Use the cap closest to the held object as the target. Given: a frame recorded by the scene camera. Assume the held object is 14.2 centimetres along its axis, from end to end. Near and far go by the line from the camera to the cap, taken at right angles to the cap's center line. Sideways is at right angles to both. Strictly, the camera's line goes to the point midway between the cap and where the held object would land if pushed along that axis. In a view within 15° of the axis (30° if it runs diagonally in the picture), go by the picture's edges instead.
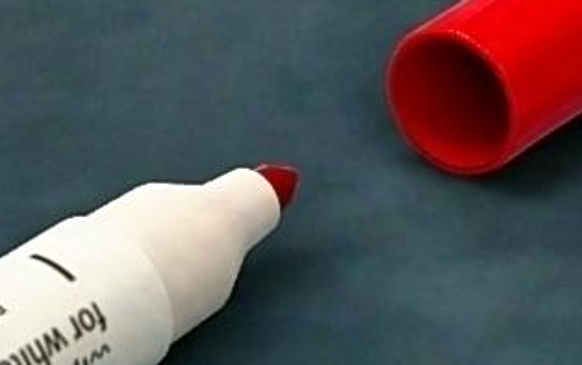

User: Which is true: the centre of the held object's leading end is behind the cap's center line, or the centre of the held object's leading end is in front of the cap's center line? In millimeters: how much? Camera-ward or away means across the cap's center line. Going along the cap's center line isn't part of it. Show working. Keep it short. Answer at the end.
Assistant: Leading end at (291, 175), cap at (451, 102)
Gap along the axis ≈ 18.5 mm
Pushed straight in, it lands at (405, 102)
Its miss has a component of 38.2 px away from the viewer
Scale that way ≈ 7.7 px/mm
Offset = 38.2 / 7.7 = 5.0 mm
Final answer: 5.0 mm behind
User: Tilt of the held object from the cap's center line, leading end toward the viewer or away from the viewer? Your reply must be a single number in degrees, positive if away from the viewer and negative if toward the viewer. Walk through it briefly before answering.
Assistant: If it were straight, the held object would be seen about 46° from end-on
It's seen about 45° from end-on
Its back end leans 46 - 45 = 1° toward the viewer, so its leading end points away from the viewer
Final answer: 1
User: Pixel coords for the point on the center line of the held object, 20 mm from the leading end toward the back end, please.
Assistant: (153, 264)
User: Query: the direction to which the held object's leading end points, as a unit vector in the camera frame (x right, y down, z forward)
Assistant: [0.60, -0.36, 0.71]
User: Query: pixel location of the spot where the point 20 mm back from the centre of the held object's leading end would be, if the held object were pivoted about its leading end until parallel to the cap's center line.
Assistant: (152, 265)
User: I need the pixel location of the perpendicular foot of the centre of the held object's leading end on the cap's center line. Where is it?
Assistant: (338, 177)
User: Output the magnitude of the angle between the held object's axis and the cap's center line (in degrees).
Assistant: 0
